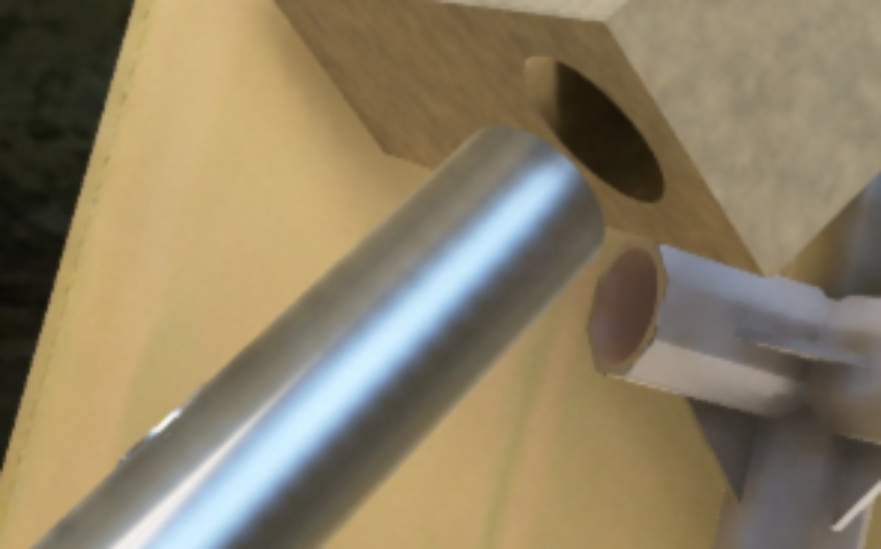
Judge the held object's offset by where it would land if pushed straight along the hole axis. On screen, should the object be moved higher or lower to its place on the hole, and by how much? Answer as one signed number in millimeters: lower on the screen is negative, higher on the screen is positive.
+1 mm

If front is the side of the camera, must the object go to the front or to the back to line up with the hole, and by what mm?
To the back, 3 mm.

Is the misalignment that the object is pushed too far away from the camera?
No

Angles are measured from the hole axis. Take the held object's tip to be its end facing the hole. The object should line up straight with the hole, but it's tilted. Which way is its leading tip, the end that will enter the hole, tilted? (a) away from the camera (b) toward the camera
a

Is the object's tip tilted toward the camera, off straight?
No.

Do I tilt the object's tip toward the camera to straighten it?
Yes.
